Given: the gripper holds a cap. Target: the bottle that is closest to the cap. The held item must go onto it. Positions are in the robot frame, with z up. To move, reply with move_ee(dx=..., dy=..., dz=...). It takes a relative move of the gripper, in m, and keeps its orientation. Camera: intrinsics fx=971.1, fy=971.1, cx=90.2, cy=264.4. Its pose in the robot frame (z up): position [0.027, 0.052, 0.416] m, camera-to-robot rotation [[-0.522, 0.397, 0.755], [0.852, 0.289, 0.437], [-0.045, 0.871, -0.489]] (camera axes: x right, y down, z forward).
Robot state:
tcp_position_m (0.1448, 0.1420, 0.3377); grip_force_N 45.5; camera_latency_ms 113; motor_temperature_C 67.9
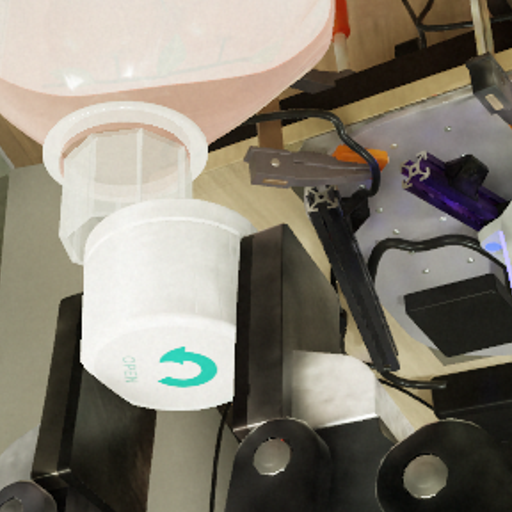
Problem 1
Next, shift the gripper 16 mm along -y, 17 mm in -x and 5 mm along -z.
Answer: move_ee(dx=-0.0170, dy=-0.0160, dz=-0.0050)
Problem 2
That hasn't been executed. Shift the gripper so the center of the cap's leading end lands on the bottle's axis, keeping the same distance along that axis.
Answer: move_ee(dx=0.0135, dy=-0.0010, dz=0.0000)
